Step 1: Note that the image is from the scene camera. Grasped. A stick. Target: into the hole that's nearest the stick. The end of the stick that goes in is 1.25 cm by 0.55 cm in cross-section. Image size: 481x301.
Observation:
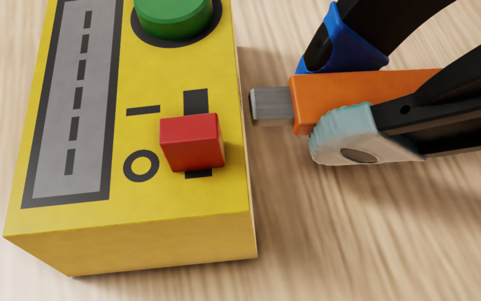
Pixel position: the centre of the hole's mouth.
[239, 91]
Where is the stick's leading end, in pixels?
[250, 107]
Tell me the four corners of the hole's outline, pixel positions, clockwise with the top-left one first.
[237, 68], [238, 82], [242, 114], [240, 101]
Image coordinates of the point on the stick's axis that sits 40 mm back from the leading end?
[363, 101]
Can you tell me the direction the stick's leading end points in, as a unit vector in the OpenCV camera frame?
[-0.99, 0.07, -0.12]
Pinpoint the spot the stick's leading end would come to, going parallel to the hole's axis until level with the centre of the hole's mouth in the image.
[241, 108]
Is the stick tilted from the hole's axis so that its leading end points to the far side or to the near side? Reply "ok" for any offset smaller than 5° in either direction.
near side
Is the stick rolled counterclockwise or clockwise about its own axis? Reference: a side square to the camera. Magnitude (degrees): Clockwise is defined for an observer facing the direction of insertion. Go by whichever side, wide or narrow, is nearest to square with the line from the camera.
clockwise, 27°
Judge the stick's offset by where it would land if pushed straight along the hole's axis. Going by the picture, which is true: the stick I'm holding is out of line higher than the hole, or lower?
lower
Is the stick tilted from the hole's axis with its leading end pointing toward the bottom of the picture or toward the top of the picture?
up
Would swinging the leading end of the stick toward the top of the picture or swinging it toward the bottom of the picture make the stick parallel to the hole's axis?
down
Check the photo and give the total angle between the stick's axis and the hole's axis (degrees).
9°
